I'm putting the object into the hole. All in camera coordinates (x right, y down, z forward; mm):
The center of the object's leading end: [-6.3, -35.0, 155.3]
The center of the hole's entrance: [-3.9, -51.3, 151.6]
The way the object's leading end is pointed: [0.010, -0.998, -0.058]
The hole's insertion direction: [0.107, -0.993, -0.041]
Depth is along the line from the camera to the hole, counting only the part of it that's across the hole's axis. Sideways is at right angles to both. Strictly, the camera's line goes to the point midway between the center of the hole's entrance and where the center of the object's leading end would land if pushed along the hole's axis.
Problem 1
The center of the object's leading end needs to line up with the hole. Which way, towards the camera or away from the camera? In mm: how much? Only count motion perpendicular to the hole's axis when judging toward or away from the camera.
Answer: Towards, 3.0 mm
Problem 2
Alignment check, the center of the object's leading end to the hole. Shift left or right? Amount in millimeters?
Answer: Right, 0.5 mm
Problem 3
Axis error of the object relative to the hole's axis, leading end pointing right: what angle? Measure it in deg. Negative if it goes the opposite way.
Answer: -5.7
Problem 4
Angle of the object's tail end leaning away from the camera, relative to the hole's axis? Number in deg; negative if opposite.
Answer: 0.6
